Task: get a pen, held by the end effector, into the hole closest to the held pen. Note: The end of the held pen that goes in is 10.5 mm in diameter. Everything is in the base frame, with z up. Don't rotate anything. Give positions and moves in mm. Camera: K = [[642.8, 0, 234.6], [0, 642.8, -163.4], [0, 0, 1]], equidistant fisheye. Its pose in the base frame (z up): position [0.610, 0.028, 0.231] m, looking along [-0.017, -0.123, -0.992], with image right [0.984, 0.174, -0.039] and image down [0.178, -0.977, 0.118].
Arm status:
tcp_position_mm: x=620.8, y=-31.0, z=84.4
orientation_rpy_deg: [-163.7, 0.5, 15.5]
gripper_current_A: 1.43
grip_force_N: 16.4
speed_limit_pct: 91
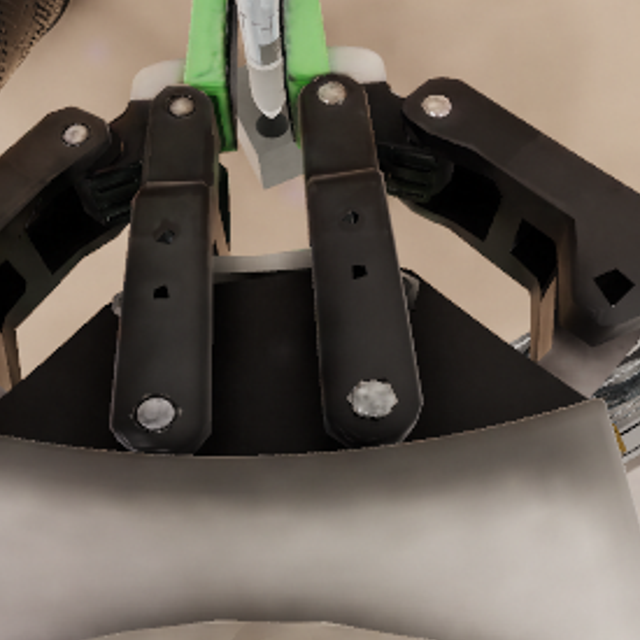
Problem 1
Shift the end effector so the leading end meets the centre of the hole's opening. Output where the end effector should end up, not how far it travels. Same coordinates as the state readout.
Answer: x=621.5, y=-34.3, z=86.4
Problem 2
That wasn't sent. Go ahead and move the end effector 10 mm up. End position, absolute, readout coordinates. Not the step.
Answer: x=620.8, y=-31.0, z=94.4
